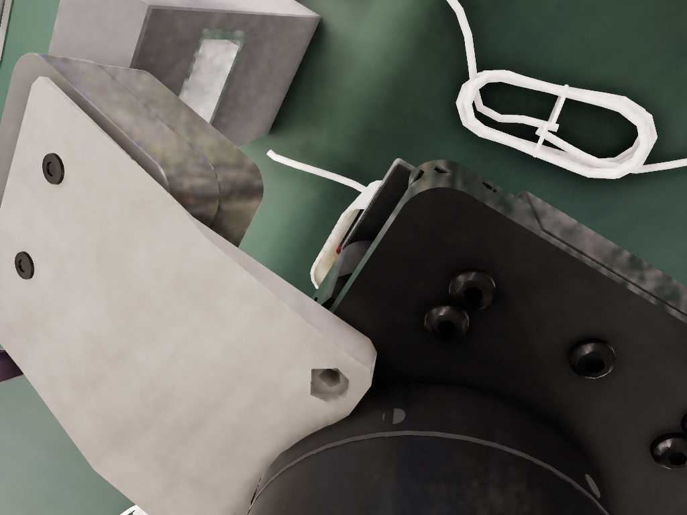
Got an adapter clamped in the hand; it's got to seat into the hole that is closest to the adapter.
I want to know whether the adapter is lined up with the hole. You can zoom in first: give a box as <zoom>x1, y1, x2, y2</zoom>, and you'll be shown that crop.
<zoom>90, 0, 460, 370</zoom>
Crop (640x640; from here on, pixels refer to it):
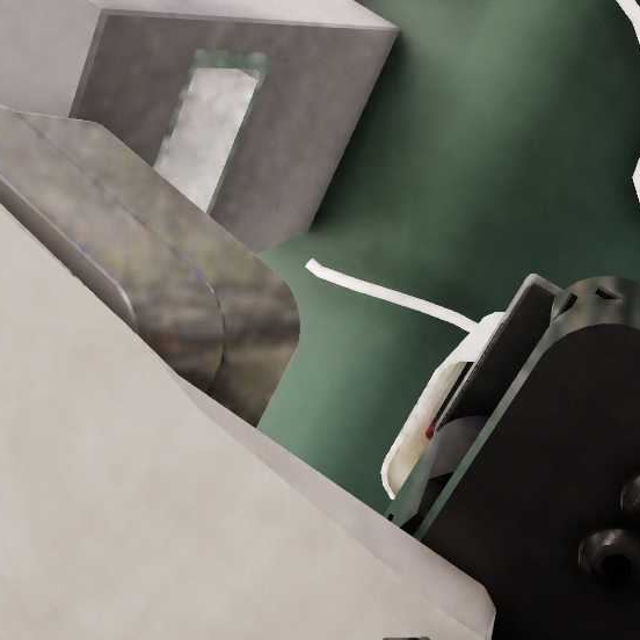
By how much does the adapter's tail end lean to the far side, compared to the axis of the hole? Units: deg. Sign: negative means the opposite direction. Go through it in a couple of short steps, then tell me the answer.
If it were straight, the adapter would be seen about 86° from end-on
It's seen about 86° from end-on
Its tail end leans 86 - 86 = 0°
Answer: 0
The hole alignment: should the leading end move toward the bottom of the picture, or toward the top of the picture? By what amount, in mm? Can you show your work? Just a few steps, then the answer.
Leading end at (430, 388), hole at (197, 158)
Gap along the axis ≈ 57.8 mm
Pushed straight in, it lands at (160, 221)
Its miss has a component of 72.8 px toward the bottom of the picture
Scale that way ≈ 5.54 px/mm
Offset = 72.8 / 5.54 = 13.1 mm
Answer: up, 13.1 mm
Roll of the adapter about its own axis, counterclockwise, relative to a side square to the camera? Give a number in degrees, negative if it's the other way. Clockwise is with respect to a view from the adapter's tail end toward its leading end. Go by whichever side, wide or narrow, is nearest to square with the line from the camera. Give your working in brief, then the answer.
Across its leading end, its midline runs from (398, 445) to (466, 326)
Square to the camera, that would run from (388, 456) to (473, 321)
So it's rolled about 31° counterclockwise
Answer: +31
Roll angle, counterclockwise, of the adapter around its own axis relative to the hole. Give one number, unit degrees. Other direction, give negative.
+7
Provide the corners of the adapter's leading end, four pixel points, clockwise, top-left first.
(485, 303), (419, 417), (374, 476), (445, 353)
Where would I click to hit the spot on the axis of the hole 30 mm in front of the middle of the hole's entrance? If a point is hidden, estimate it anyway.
(337, 245)
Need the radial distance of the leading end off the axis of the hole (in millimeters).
13.1 mm
